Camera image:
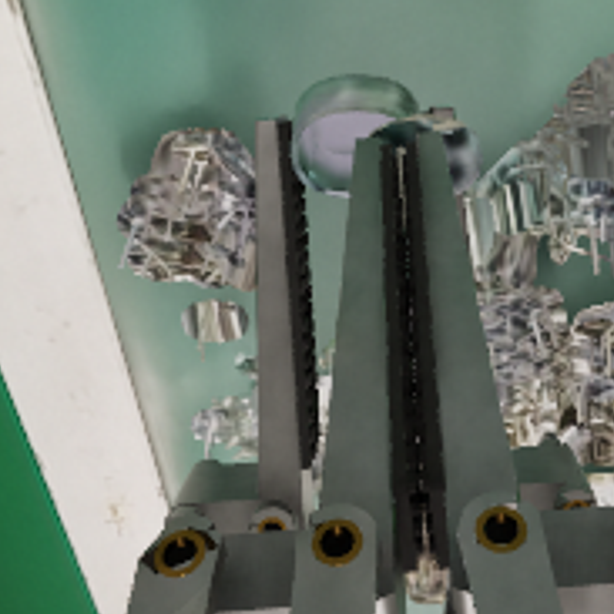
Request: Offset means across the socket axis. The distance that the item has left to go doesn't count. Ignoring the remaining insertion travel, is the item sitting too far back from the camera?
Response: No.
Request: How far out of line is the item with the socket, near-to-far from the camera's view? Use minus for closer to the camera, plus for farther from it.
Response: -3.0 mm
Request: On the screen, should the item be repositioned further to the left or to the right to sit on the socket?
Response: It should be repositioned further to the left.
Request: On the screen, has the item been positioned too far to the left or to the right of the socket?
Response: It has been positioned too far to the right.
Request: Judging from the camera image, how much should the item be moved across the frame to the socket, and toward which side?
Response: 12.7 mm toward the left
